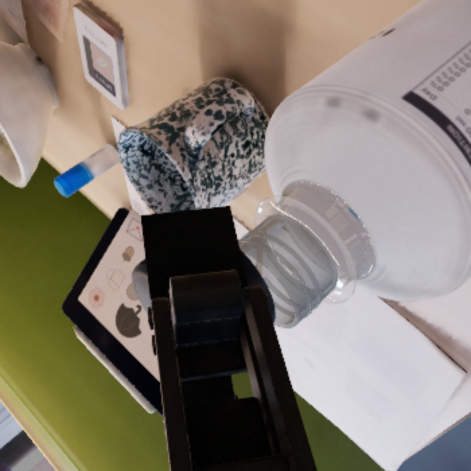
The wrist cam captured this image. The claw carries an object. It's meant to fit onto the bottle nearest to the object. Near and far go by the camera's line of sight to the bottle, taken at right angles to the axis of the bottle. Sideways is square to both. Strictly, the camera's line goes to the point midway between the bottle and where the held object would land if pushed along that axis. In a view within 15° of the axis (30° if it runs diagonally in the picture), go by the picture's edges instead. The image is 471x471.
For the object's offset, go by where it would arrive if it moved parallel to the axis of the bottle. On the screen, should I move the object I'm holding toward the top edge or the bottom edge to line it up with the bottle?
bottom
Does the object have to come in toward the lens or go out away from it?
out
